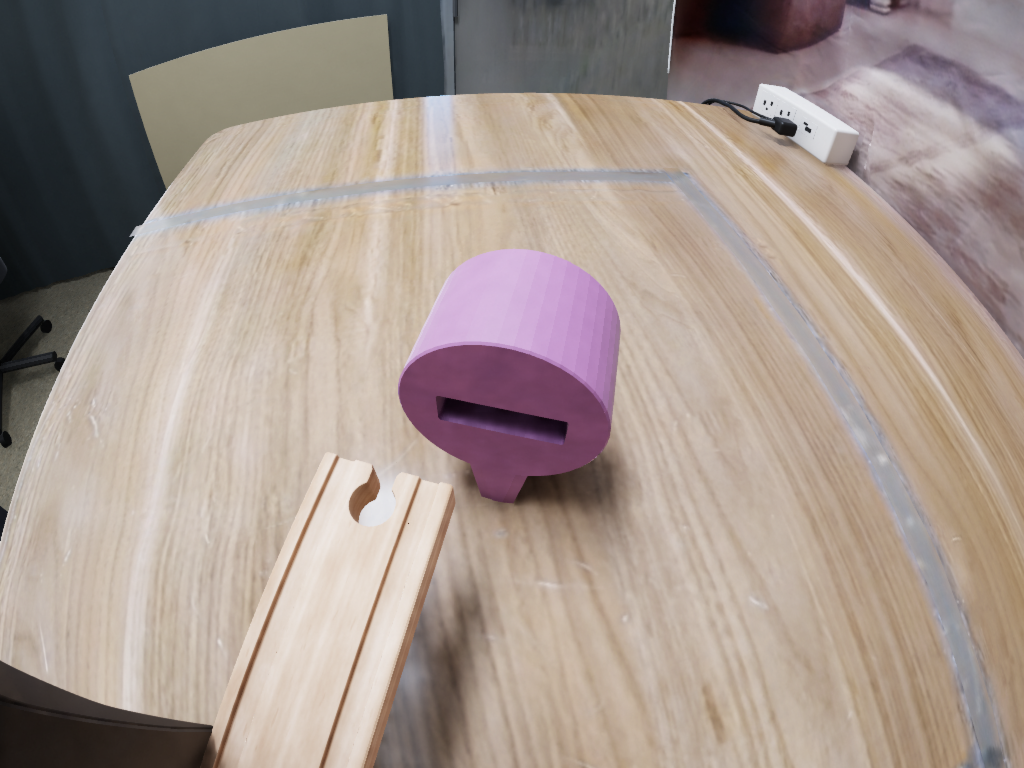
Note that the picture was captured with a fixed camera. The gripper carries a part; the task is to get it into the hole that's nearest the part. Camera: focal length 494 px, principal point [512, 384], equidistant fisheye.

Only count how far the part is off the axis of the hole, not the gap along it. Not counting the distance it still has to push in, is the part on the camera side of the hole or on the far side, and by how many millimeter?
On the far side, 8.3 mm.

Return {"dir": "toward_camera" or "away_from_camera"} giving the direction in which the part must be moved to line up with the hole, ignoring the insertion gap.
{"dir": "toward_camera"}

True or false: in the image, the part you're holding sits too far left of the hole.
True

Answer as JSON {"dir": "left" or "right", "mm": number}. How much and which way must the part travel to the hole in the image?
{"dir": "right", "mm": 25.1}

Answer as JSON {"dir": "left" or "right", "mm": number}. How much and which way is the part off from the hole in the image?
{"dir": "left", "mm": 25.1}
